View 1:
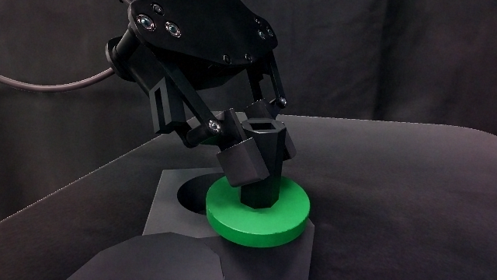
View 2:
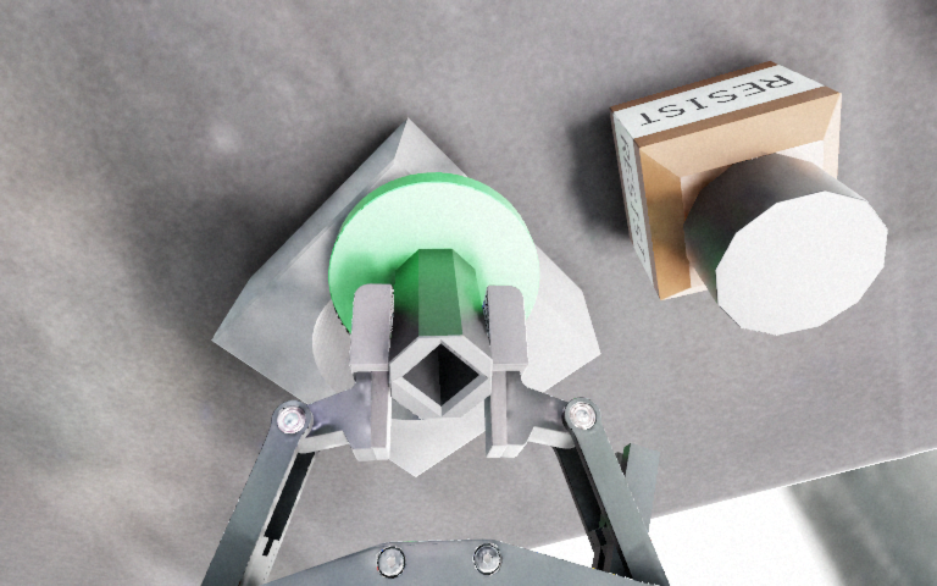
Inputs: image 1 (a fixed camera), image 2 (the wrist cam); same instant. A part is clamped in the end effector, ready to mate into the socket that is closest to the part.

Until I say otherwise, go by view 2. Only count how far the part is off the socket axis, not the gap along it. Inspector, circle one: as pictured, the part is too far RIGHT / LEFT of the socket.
Right
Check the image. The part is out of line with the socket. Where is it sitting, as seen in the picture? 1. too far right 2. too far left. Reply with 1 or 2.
1
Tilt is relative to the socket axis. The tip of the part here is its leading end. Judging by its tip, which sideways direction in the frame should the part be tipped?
Right
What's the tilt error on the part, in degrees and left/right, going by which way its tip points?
4° left
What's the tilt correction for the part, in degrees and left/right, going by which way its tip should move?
4° right
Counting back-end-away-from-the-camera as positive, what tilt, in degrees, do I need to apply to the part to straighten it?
5 degrees
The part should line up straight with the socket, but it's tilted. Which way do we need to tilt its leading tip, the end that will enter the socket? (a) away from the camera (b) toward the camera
b
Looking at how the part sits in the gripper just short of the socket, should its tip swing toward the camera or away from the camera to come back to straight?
Its tip should swing 5° toward the camera.
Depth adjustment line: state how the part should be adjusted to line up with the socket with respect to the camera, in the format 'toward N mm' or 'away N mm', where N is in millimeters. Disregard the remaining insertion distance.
away 33 mm
